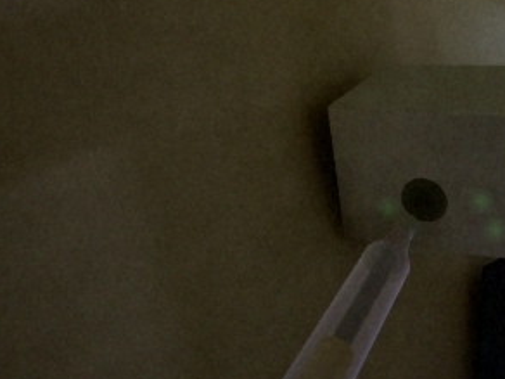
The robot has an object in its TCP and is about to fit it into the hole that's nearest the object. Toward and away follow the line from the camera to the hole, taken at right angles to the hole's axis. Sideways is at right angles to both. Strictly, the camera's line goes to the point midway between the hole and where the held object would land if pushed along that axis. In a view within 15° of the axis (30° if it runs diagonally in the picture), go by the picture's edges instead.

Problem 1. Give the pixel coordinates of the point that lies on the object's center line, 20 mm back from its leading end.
(380, 272)
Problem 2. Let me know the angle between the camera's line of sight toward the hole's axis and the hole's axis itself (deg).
33
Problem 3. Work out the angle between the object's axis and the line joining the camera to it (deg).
35
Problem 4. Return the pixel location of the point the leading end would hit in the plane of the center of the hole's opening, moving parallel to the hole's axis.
(425, 199)
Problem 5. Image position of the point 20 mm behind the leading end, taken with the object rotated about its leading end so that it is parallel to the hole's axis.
(375, 270)
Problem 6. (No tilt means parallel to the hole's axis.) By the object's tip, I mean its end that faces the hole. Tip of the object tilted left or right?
Left
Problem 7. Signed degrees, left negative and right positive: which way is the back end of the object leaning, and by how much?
+3°
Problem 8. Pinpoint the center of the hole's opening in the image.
(423, 200)
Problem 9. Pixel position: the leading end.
(408, 223)
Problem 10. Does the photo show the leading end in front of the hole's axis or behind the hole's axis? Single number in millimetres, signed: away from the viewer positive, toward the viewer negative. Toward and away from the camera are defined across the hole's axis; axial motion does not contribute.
-0.5
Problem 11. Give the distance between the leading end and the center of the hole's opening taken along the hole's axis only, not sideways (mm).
12.9
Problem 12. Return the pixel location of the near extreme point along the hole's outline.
(435, 183)
